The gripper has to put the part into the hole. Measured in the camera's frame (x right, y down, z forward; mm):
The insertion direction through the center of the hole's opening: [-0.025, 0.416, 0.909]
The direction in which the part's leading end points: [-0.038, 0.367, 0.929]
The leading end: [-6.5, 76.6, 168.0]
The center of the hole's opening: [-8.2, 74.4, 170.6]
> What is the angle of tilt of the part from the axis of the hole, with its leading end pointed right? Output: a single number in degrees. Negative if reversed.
-1
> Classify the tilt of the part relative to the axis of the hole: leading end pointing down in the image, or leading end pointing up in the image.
up
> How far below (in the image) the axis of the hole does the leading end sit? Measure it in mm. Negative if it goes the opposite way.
3.1
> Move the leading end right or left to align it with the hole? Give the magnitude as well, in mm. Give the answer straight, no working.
left, 1.7 mm
